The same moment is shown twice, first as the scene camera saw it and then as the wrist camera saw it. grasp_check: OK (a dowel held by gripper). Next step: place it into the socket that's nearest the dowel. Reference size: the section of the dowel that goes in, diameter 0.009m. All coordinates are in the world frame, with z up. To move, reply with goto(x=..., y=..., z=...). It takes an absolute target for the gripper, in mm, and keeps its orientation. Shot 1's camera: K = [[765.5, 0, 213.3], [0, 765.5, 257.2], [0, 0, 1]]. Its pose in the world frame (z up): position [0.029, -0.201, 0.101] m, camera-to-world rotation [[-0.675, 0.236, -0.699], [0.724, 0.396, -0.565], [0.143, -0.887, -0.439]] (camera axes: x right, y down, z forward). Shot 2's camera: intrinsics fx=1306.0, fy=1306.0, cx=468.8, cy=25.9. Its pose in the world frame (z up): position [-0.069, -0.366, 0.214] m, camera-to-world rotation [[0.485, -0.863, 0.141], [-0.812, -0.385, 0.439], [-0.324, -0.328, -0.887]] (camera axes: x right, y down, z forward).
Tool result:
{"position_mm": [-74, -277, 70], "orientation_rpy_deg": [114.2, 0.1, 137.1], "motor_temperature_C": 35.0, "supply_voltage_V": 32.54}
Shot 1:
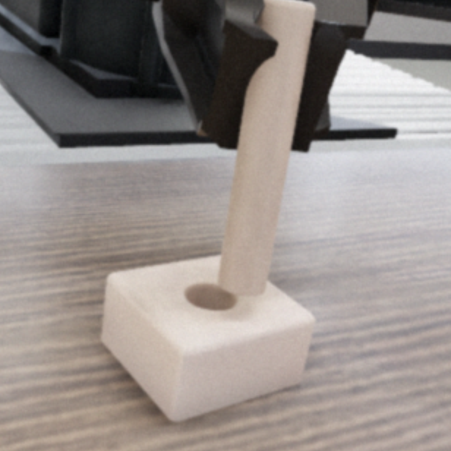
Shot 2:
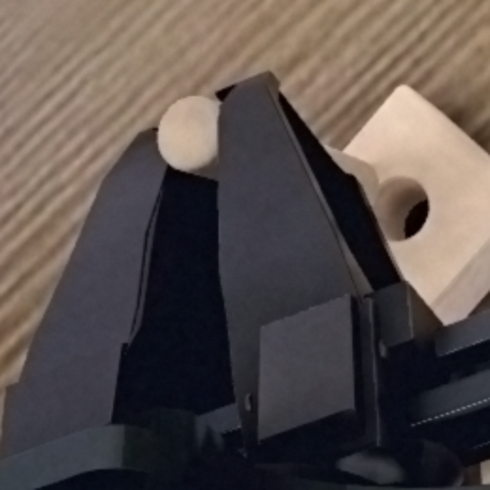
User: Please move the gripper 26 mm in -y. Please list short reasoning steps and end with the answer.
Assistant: Now at [-74, -277, 70]
Move by [0, -26, 0]
x: -74 + 0 = -74
y: -277 - 26 = -303
z: 70 + 0 = 70
Answer: goto(x=-74, y=-303, z=70)

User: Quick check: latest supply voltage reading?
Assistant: 32.54 V

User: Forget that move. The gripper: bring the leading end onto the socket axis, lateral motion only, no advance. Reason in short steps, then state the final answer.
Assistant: Now at [-74, -277, 70]
Move by [1, -6, 0]
x: -74 + 1 = -73
y: -277 - 6 = -283
z: 70 + 0 = 70
Answer: goto(x=-73, y=-283, z=70)
